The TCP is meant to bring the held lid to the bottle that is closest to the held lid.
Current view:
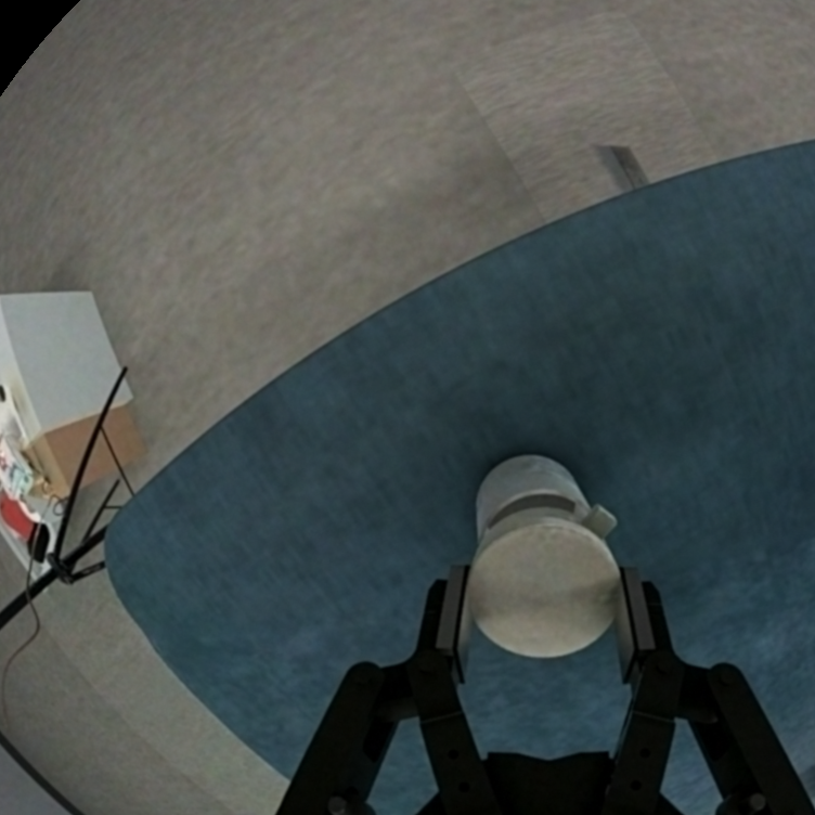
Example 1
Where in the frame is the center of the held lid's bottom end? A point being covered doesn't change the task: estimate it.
(543, 572)

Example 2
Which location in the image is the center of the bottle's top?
(540, 547)

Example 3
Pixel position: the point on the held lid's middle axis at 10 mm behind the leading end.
(543, 584)

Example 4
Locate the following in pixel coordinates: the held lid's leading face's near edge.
(525, 509)

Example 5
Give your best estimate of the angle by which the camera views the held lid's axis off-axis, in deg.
28

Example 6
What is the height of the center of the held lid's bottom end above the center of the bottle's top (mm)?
6

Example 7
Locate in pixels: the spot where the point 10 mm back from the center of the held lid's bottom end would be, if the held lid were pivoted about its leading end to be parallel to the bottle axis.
(546, 585)

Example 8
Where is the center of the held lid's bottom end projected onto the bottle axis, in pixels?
(543, 555)

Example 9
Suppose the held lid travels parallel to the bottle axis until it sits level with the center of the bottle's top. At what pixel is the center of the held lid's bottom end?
(540, 564)

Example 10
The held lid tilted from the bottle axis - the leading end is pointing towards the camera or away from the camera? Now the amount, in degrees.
5 degrees away

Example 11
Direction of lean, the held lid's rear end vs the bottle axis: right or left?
Left

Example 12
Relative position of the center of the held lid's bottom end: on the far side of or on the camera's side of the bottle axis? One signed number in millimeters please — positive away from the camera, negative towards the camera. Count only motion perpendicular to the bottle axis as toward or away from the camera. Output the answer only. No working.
7

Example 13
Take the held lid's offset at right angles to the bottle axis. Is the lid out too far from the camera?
Yes
